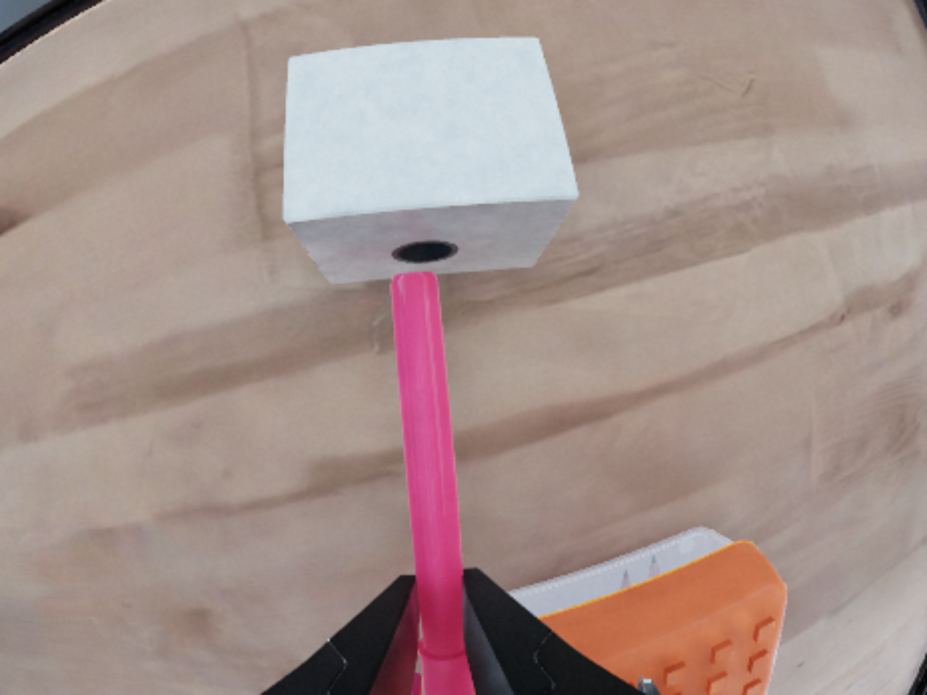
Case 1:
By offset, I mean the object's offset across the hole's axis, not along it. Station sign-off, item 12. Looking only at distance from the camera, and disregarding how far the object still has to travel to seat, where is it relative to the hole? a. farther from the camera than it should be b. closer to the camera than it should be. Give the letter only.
b
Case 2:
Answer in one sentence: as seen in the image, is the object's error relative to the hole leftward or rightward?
Its error is leftward.
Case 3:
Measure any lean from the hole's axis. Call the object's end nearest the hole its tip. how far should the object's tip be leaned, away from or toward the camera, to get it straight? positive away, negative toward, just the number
+11°
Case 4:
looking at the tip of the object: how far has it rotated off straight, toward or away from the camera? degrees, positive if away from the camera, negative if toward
-11°
